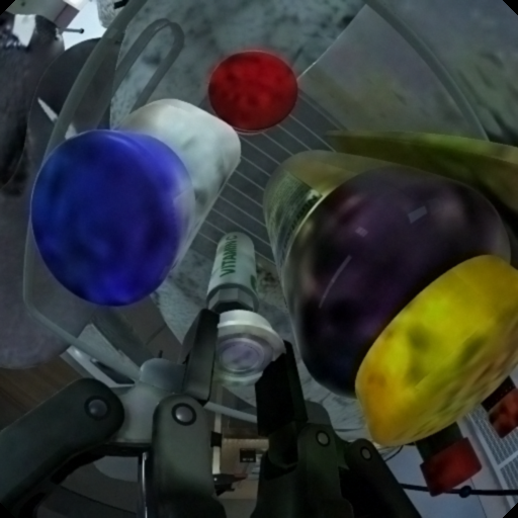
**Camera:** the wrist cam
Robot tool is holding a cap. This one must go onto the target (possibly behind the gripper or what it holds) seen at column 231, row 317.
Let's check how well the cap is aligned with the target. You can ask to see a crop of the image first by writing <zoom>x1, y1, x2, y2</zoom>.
<zoom>160, 240, 300, 380</zoom>
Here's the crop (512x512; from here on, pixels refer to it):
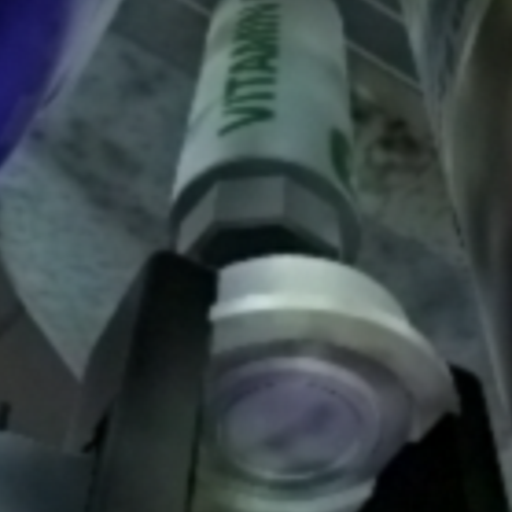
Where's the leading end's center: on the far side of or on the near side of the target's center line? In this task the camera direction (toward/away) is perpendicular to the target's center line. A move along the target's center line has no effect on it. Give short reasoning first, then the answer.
Leading end at [286, 354], target at [260, 283]
Gap along the axis ≈ 19.2 mm
Pushed straight on, it lands at [288, 249]
Its miss has a component of 34.9 px to the near side
Scale that way ≈ 5.78 px/mm
Offset = 34.9 / 5.78 = 6.0 mm
Final answer: Near side
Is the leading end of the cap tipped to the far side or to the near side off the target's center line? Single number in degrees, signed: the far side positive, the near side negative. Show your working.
If it were straight, the cap would be seen about 45° from end-on
It's seen about 41° from end-on
Its tail end leans 45 - 41 = 4° to the near side, so its leading end points to the far side
Final answer: 4
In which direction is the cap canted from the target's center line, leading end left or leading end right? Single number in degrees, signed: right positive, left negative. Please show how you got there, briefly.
Leading end at [286, 354]
10 mm back along its center line: [289, 416]
If it were straight, that would be at [286, 420]
The difference has a component of 3.0 px right
At about 9.56 px/mm, that's 3.0 / 9.56 = 0.3 mm
Its tail end leans asin(0.3 / 10) = 2° that way, so its leading end points left
Final answer: -2
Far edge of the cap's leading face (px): [283, 439]
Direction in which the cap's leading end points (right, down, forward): [-0.09, -0.39, 0.91]
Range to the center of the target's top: 12.1 cm
